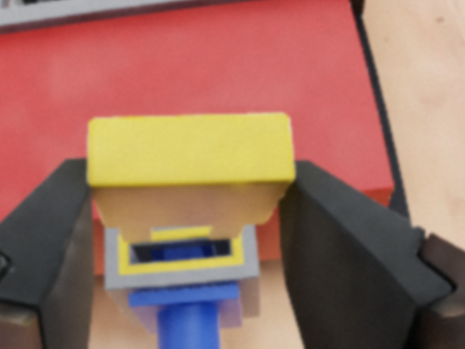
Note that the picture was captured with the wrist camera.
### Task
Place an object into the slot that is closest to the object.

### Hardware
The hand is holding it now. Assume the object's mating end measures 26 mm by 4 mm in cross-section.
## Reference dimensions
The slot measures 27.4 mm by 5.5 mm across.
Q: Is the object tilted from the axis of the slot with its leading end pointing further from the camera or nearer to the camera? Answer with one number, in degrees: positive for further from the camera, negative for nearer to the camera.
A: +11.0
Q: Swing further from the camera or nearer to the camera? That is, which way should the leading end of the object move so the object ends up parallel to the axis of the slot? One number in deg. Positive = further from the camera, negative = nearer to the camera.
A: -11.0
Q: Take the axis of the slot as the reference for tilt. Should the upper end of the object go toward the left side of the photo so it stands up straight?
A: Yes
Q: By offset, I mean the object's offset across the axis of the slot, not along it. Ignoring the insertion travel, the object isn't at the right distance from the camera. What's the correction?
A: Move it farther from the camera.
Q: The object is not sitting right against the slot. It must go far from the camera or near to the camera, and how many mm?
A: Far from the camera, by 7.9 mm.
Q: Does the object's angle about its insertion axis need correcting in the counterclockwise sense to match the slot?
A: Yes.
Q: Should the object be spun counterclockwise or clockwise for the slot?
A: Counterclockwise
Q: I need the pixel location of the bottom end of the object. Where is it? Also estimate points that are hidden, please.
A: (179, 235)
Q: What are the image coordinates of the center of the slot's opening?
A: (179, 249)
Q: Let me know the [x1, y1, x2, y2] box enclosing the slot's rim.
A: [128, 233, 233, 265]
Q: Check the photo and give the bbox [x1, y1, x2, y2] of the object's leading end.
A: [126, 228, 233, 241]
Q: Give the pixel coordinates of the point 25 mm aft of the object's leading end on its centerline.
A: (183, 209)
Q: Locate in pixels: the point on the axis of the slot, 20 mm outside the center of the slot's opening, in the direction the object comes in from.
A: (170, 222)
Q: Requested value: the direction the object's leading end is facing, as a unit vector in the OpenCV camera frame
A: [0.06, 0.38, 0.92]
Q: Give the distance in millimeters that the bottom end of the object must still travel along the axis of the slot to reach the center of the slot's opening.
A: 29.7 mm
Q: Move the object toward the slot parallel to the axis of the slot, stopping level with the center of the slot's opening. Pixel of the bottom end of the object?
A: (192, 273)
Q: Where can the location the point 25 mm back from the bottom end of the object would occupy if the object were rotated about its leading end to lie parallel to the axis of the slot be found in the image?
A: (165, 190)
